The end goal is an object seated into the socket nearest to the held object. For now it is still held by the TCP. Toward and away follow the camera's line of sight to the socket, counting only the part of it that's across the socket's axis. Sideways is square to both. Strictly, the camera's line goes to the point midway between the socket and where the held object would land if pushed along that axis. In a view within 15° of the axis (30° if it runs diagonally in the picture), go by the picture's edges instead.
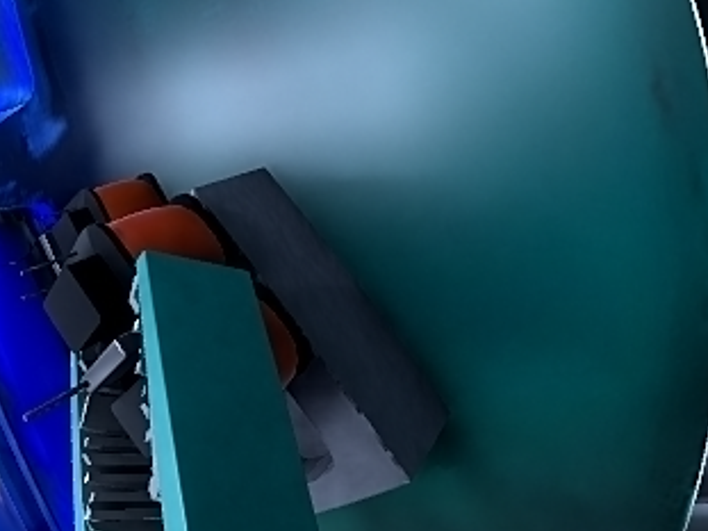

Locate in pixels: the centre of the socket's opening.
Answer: (250, 408)

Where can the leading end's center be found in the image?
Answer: (220, 300)

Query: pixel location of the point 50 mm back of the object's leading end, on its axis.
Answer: (59, 391)

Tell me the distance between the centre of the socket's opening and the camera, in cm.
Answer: 14.9 cm

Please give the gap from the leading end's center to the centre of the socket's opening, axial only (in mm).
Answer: 4.9 mm

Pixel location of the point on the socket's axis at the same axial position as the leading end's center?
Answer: (239, 416)

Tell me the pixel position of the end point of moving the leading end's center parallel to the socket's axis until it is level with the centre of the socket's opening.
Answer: (231, 293)

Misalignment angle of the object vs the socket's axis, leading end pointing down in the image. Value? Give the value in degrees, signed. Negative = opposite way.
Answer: -1

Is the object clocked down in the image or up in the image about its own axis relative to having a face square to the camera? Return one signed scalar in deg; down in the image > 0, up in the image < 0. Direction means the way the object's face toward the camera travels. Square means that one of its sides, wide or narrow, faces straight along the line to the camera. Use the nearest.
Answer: -9

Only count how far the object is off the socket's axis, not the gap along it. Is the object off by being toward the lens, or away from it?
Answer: Toward the lens, 20.1 mm.

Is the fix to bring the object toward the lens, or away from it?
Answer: Away from the lens, 20.1 mm.
